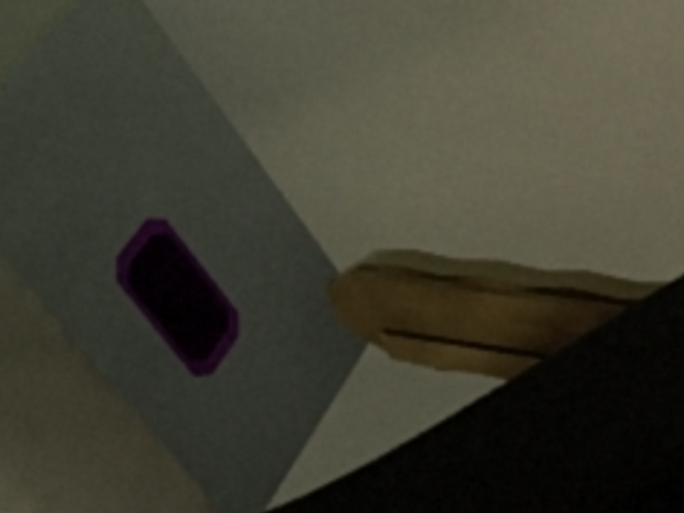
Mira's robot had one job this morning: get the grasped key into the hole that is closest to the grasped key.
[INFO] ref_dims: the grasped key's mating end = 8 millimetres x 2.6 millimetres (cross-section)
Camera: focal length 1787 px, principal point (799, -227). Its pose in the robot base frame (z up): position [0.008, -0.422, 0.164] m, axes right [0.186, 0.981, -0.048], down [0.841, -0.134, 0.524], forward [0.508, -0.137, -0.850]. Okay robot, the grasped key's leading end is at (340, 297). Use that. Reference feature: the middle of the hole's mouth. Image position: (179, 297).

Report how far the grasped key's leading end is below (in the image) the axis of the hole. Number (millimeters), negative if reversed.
0
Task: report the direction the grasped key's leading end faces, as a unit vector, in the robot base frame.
[0.14, -0.91, -0.38]
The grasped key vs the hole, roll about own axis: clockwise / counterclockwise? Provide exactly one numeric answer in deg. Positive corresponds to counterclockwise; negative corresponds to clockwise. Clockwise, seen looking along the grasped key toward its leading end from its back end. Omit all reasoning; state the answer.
-12
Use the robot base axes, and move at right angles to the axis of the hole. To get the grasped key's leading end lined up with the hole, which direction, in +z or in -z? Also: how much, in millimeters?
0 mm
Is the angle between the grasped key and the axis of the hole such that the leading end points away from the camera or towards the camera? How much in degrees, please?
away, 1°
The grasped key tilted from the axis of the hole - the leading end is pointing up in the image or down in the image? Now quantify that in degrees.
up, 4°
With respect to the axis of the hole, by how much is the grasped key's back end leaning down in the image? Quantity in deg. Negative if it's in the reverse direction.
4
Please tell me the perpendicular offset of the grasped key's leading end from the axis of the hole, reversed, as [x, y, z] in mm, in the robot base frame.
[0.2, -0.1, 0.4]
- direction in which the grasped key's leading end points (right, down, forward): [-0.85, 0.05, 0.52]
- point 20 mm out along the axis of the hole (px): (405, 308)
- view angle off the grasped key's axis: 45°
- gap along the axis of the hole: 14 mm
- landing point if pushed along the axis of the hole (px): (182, 291)
